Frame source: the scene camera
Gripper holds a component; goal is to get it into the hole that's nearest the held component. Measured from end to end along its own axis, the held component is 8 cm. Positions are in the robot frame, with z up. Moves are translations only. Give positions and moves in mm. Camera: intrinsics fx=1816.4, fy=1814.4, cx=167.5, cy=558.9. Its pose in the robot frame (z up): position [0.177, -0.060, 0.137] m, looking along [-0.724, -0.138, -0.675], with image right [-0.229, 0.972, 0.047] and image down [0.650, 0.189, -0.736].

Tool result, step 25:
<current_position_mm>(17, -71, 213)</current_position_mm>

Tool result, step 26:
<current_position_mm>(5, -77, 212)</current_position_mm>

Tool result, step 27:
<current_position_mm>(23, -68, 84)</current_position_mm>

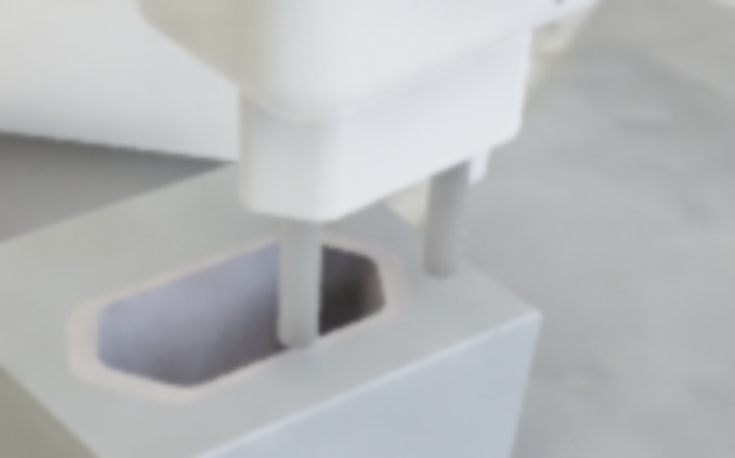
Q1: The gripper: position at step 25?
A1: (17, -71, 213)
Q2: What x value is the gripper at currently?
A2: 23 mm
